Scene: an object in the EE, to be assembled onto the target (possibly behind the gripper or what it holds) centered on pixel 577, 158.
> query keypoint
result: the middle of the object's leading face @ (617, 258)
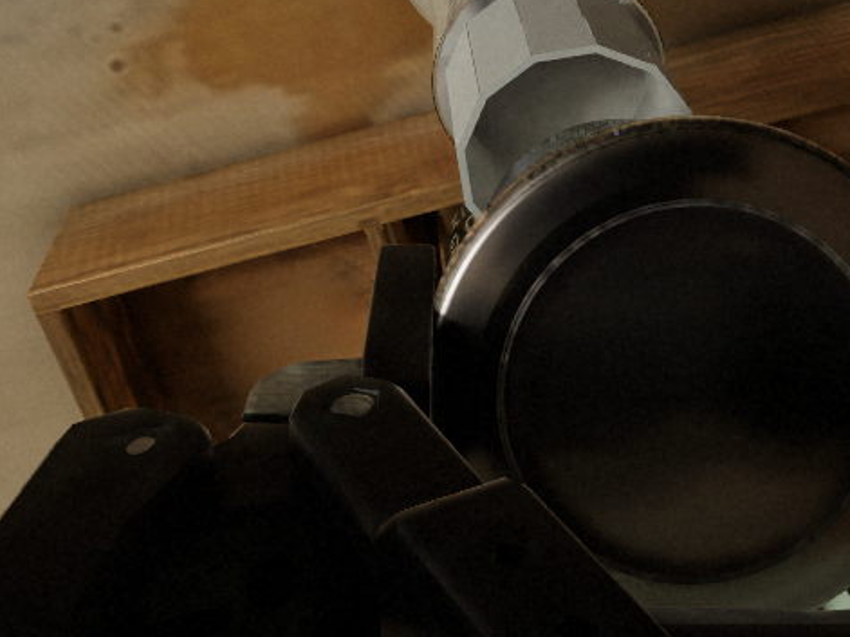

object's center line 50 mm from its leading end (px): (675, 359)
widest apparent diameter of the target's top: 242 px
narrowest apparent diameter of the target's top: 213 px
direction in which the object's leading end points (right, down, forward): [-0.04, -0.10, 0.99]
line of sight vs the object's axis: 17°
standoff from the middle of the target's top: 10.6 mm
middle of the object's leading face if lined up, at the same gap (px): (587, 187)
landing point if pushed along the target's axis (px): (606, 227)
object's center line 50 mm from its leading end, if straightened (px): (687, 458)
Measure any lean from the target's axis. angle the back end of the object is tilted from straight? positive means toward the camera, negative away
+16°
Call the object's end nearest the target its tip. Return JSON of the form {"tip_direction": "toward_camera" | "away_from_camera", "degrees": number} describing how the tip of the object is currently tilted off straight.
{"tip_direction": "away_from_camera", "degrees": 16}
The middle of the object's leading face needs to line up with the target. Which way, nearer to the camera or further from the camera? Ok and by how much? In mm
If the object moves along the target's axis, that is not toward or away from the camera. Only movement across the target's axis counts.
nearer, 14.6 mm
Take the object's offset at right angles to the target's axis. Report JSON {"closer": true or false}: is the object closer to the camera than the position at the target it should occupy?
{"closer": false}
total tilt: 16°
